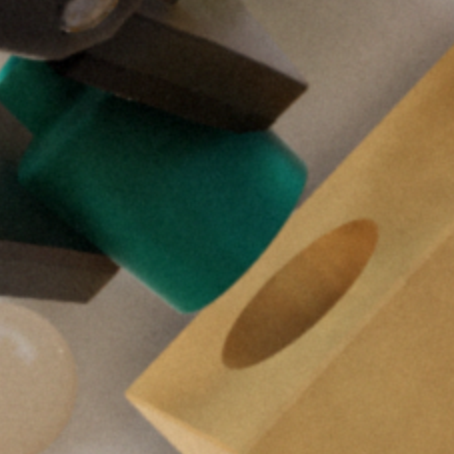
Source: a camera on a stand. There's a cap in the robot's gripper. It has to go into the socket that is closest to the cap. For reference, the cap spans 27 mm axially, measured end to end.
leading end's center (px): [245, 239]
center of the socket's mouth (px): [299, 293]
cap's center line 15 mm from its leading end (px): [127, 135]
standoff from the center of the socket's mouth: 9.7 mm
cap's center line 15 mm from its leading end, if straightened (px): [139, 124]
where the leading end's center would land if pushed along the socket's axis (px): [311, 311]
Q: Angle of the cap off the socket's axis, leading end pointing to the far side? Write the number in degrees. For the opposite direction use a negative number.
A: -1
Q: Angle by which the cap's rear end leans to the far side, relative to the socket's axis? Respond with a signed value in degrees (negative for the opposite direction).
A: 1
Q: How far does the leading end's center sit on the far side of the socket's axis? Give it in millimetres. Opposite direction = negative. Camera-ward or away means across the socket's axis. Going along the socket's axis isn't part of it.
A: -6.0
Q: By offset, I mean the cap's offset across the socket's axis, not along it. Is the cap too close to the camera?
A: Yes.
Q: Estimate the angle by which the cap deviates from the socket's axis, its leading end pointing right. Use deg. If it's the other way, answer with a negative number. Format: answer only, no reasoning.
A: 5
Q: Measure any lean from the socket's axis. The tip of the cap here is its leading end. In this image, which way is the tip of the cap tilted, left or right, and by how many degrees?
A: Right, 5 degrees
